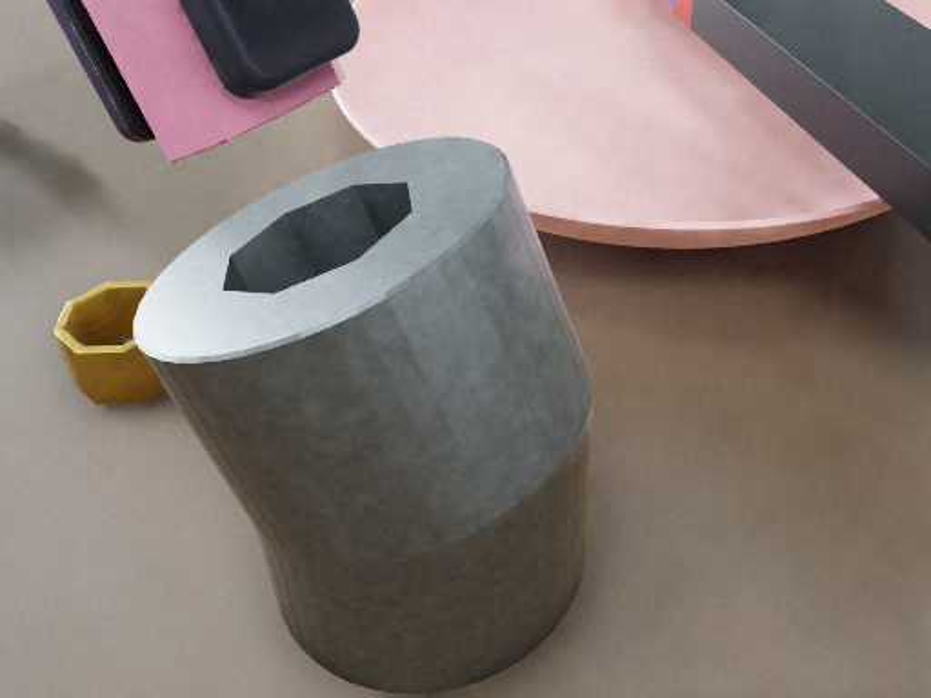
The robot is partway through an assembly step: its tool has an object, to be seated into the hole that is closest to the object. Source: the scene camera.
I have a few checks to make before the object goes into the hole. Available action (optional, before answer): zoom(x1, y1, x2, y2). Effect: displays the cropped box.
zoom(70, 0, 490, 420)
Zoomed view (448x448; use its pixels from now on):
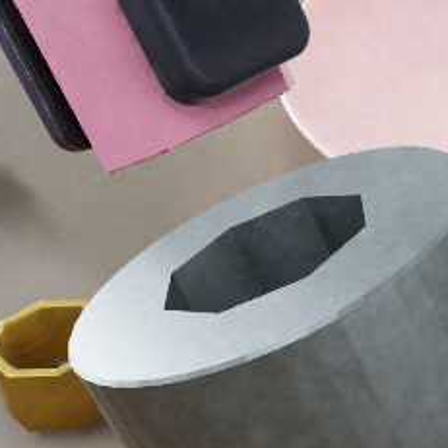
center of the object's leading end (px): [204, 127]
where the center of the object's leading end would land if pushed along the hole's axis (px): [263, 243]
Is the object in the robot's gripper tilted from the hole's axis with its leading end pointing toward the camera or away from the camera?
toward
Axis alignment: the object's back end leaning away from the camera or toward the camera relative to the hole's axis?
away
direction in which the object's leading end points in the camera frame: [0.40, 0.86, 0.32]
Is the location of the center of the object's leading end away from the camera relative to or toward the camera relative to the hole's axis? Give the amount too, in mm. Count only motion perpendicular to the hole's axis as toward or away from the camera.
away, 3.2 mm
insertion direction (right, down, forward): [0.36, 0.80, 0.48]
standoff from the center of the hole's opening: 19.3 mm
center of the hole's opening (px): [264, 250]
